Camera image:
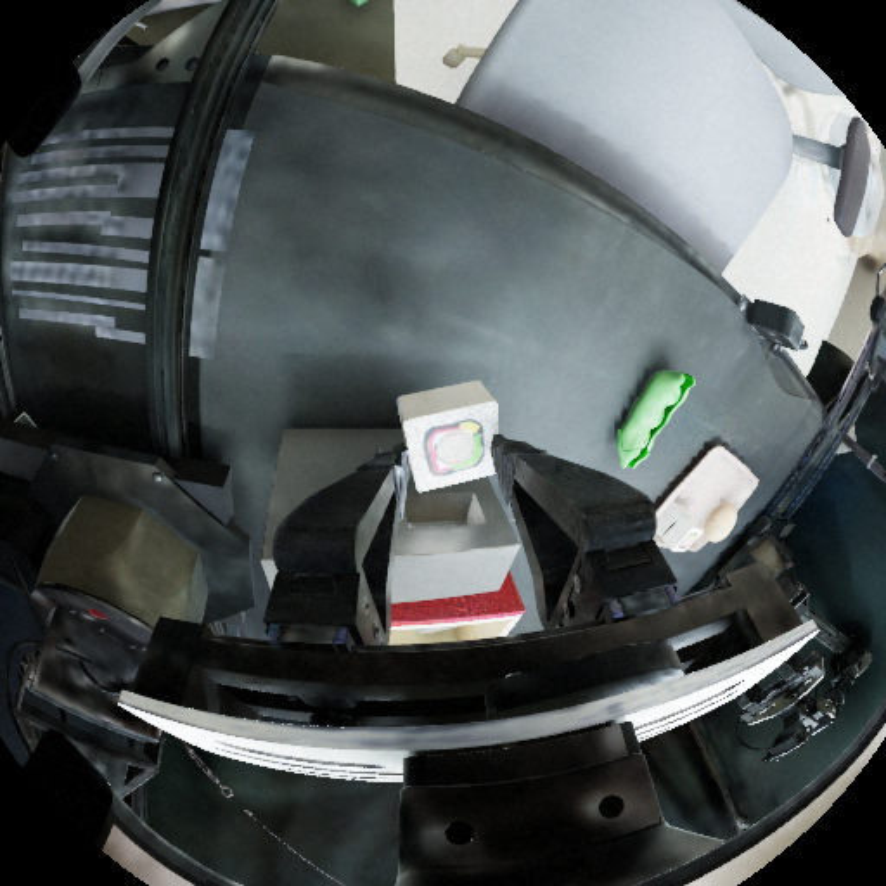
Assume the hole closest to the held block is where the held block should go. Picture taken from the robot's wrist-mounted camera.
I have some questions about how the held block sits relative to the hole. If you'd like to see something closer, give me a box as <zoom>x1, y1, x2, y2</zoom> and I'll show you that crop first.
<zoom>330, 350, 530, 550</zoom>
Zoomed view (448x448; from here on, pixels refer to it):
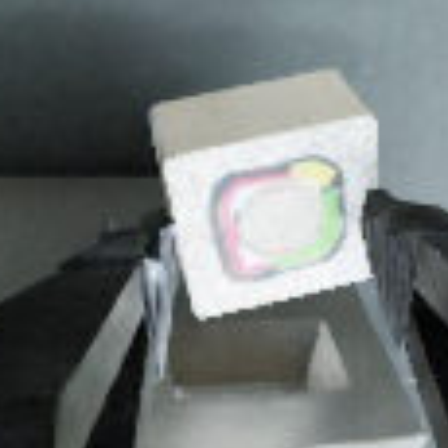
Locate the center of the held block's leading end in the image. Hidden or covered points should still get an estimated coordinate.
(276, 266)
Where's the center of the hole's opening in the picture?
(255, 356)
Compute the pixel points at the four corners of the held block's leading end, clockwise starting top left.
(178, 257), (346, 219), (380, 276), (196, 320)
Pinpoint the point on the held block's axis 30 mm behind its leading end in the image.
(262, 139)
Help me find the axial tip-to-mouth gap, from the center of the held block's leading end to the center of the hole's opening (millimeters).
26.1 mm
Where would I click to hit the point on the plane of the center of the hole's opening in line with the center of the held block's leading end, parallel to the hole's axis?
(255, 357)
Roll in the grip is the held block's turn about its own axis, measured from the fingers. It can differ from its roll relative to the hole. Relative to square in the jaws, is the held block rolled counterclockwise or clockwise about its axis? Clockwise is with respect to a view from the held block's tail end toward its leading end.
Counterclockwise
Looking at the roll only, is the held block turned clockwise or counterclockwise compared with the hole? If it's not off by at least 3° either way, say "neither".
neither
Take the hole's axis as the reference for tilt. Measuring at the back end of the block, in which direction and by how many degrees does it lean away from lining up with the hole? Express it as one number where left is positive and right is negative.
+14.4°
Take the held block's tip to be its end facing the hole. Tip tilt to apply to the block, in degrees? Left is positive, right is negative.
+14.4°
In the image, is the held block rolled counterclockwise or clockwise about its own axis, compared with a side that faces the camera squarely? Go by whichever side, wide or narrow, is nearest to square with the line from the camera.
Counterclockwise
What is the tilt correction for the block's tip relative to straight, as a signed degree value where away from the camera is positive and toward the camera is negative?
-2.9°
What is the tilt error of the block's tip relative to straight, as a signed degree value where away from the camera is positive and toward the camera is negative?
+2.9°
